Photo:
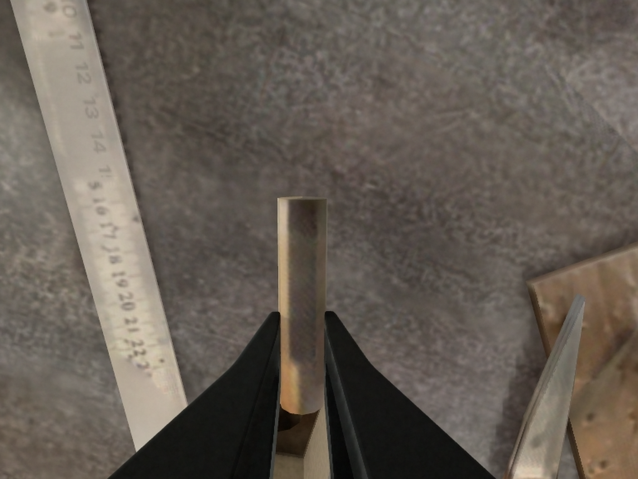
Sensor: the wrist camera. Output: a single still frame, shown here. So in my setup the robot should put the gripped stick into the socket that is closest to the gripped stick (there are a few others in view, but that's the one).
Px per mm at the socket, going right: 3.2
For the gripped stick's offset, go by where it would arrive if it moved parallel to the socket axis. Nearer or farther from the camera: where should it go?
farther
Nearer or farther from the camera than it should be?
nearer
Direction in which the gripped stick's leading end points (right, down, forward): [0.00, 0.98, 0.18]
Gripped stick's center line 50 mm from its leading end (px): (301,240)
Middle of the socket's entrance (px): (276,414)
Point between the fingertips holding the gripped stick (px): (302,326)
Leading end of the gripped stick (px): (302,400)
